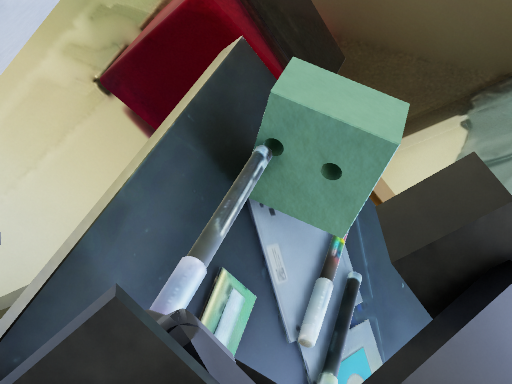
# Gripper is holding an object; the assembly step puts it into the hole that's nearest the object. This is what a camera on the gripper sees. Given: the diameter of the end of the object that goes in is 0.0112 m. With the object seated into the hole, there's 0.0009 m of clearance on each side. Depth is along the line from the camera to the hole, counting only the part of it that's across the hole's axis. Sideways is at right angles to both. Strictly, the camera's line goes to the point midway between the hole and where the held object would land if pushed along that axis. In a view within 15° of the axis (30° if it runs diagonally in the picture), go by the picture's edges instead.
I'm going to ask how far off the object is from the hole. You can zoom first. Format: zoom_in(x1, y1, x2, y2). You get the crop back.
zoom_in(220, 110, 320, 210)
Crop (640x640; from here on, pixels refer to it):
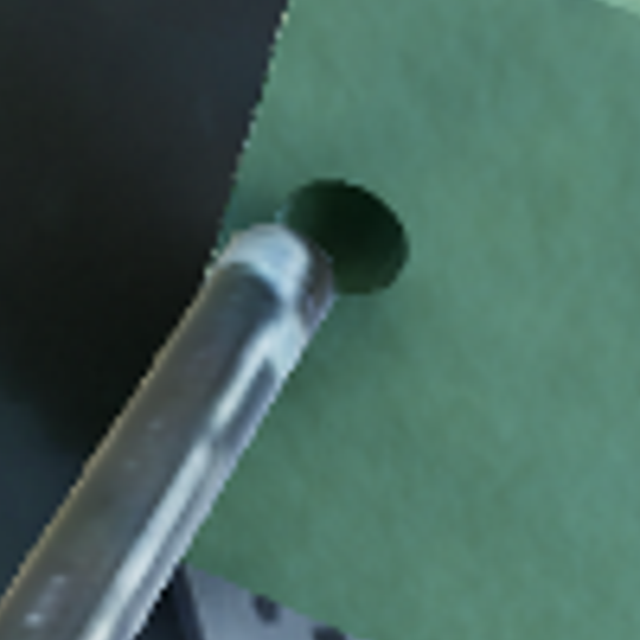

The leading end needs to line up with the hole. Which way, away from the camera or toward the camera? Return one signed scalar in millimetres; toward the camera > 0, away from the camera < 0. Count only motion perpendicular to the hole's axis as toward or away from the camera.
4.5

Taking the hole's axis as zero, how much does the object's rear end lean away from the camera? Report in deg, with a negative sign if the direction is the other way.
-3

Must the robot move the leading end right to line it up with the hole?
Yes

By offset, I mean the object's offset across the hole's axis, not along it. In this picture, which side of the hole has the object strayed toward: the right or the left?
It has strayed toward the left.

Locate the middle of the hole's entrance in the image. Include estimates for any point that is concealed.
(342, 238)

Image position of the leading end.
(281, 271)

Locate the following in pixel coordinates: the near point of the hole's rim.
(369, 190)

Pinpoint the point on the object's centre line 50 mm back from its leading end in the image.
(77, 603)

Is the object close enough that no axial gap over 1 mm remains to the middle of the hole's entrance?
No

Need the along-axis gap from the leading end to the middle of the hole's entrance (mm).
3.1 mm

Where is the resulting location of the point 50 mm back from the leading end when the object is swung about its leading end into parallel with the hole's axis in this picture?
(77, 628)

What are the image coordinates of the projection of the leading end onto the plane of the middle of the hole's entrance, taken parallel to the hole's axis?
(292, 252)

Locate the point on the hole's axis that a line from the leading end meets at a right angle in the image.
(331, 257)
